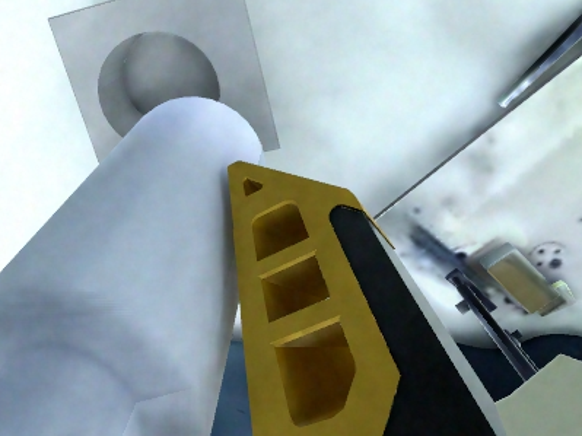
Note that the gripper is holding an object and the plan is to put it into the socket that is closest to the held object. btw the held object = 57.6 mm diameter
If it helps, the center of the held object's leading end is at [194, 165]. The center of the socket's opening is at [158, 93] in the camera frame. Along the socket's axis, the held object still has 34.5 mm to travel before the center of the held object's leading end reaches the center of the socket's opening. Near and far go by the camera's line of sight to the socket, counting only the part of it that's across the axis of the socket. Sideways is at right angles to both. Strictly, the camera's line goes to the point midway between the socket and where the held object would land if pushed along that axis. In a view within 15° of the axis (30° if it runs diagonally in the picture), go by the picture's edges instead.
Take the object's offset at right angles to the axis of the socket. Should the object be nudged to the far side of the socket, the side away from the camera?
No
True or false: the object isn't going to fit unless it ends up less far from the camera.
True
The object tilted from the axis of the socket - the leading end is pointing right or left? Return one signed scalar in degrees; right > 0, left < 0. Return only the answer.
+5
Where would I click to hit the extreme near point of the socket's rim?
[185, 38]
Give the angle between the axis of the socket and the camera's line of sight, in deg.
20 deg
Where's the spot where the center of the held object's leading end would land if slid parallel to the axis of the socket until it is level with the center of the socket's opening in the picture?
[203, 135]
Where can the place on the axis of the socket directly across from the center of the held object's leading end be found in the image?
[138, 115]
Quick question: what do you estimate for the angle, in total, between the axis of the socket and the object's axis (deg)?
5 deg
